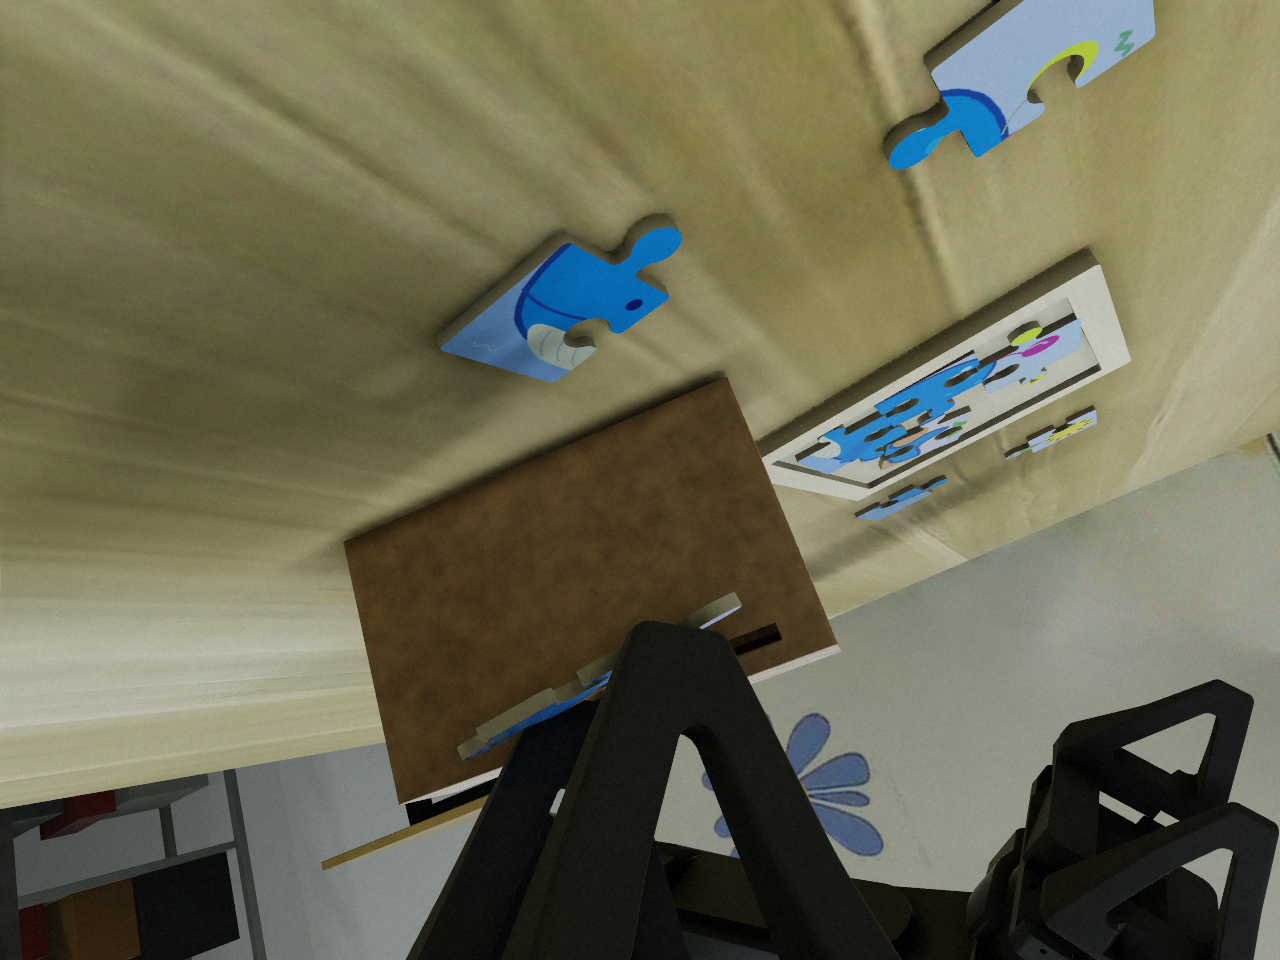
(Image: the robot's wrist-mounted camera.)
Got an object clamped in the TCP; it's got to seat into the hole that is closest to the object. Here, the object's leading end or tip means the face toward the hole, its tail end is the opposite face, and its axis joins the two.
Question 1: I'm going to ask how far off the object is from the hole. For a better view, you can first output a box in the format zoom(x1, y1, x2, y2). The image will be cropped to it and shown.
zoom(460, 440, 830, 810)
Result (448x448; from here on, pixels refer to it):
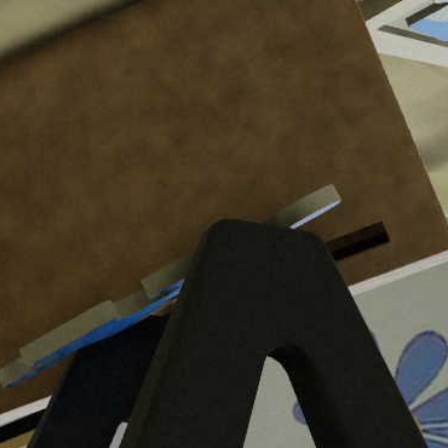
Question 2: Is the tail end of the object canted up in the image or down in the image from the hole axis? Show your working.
Leading end at [197, 279]
30 mm back along its center line: [124, 300]
If it were straight, that would be at [126, 271]
The difference has a component of 28.9 px down in the image
At about 8.68 px/mm, that's 28.9 / 8.68 = 3.3 mm
Its tail end leans asin(3.3 / 30) = 6° that way, so its leading end points up in the image
Answer: down
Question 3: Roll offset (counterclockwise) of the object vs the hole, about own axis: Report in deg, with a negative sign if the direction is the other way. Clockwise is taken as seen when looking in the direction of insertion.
+8
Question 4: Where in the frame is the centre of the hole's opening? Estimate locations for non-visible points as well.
[242, 284]
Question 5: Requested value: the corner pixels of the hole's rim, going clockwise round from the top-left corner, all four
[102, 326], [382, 220], [389, 241], [107, 346]
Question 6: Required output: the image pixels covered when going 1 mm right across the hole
5.5
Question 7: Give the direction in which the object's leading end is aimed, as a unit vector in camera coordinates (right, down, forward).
[0.27, 0.14, 0.95]
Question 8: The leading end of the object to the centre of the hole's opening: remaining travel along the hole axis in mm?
Hard to tell from nearly end-on: probably 20 to 38 mm. A side view would settle it.
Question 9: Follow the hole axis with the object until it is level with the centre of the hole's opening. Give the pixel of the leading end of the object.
[245, 284]
